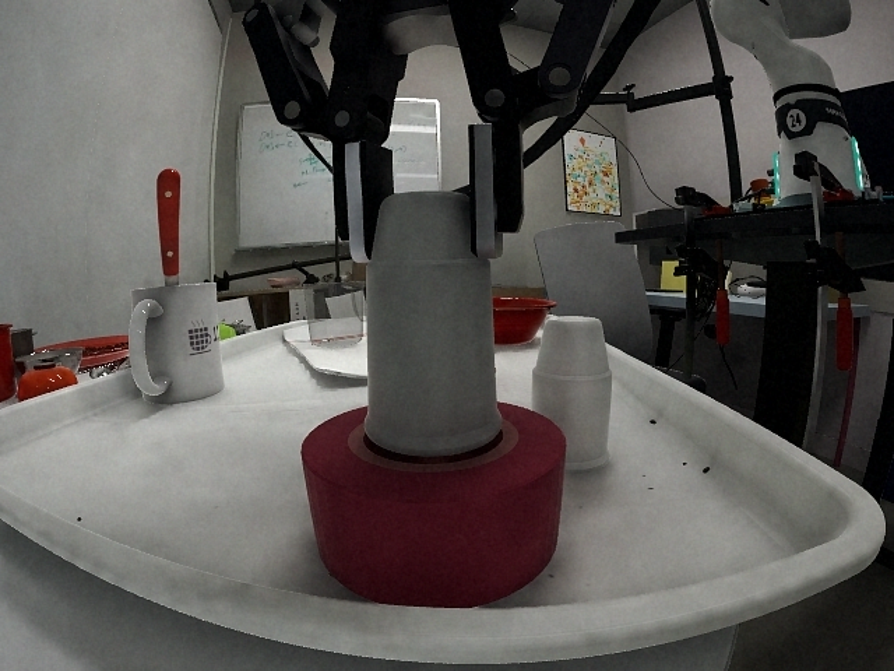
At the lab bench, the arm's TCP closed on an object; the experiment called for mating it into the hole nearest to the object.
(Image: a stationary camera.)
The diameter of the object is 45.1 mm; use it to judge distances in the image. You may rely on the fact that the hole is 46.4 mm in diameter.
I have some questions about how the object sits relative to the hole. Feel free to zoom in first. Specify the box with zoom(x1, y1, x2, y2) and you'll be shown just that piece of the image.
zoom(260, 100, 630, 470)
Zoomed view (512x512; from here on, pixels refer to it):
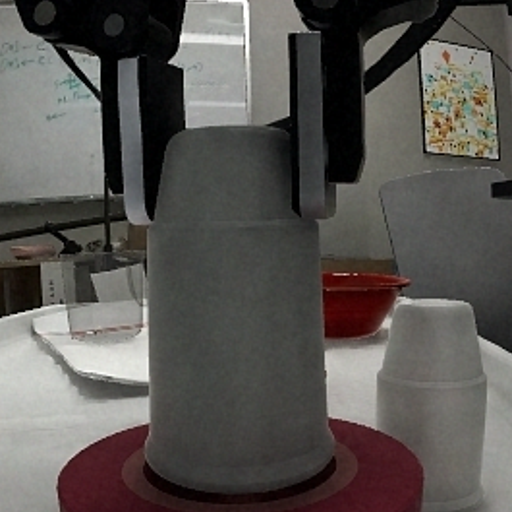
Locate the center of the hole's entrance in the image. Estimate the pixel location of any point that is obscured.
(239, 462)
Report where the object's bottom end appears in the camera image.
(239, 449)
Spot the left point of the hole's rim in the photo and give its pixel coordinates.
(143, 464)
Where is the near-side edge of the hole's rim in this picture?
(241, 504)
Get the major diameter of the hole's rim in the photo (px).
194
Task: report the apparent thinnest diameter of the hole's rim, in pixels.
72
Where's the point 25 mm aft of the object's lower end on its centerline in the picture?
(236, 347)
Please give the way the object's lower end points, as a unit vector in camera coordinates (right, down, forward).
[0.02, 0.98, 0.21]
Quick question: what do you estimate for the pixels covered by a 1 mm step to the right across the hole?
4.2
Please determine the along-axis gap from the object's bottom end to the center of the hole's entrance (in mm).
3
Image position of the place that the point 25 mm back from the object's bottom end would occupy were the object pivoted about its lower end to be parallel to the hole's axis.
(236, 345)
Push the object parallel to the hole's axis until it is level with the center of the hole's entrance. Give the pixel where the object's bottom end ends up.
(240, 462)
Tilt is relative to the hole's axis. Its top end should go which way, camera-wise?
Away from the camera.
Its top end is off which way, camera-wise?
Toward the camera.
